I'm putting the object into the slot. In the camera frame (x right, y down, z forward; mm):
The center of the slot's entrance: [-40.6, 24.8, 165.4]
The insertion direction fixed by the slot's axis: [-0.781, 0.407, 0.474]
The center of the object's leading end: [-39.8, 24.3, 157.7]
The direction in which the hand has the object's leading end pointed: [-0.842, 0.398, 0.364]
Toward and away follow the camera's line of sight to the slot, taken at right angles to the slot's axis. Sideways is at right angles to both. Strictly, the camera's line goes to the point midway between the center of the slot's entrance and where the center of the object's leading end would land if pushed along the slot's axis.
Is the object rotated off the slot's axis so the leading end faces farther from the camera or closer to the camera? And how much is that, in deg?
Closer, 7.0°

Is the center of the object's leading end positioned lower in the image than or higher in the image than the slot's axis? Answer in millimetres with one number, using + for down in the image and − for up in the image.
0

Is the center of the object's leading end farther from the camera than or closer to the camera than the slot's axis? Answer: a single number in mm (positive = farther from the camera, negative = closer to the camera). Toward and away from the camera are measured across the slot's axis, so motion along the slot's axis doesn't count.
-6
